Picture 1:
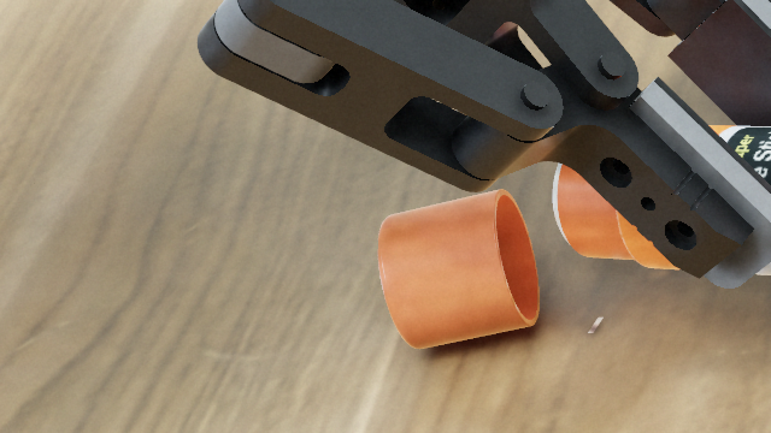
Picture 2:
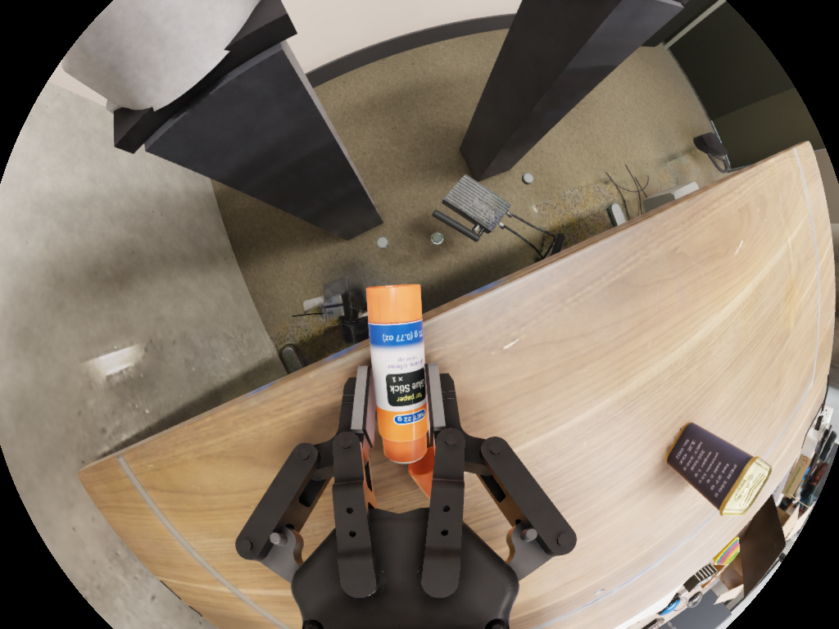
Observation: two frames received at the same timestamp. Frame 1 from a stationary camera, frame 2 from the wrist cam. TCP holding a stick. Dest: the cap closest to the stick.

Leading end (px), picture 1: [583, 193]
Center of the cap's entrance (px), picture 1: [517, 257]
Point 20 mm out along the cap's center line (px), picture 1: [615, 235]
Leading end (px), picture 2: [405, 453]
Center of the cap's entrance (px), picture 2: [426, 460]
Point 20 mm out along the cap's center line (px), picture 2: [410, 437]
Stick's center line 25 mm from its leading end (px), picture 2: [402, 416]
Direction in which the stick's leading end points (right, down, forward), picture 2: [0.05, 0.99, 0.13]
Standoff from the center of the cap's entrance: 15.3 mm
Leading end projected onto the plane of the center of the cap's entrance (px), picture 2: [418, 471]
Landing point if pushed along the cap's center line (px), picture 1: [508, 209]

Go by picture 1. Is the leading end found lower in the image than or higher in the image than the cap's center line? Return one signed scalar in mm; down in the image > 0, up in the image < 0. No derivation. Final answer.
-9.4

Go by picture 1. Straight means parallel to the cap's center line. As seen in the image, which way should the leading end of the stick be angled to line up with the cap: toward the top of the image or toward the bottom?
bottom

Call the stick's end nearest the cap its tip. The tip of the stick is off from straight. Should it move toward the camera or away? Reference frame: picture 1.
toward

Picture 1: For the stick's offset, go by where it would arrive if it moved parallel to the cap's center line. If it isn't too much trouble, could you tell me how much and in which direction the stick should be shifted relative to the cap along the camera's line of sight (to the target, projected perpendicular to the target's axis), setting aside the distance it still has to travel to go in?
1.6 mm toward the camera

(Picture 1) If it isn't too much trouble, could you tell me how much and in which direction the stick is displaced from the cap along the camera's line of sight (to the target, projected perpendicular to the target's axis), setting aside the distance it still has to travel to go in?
1.6 mm away from the camera
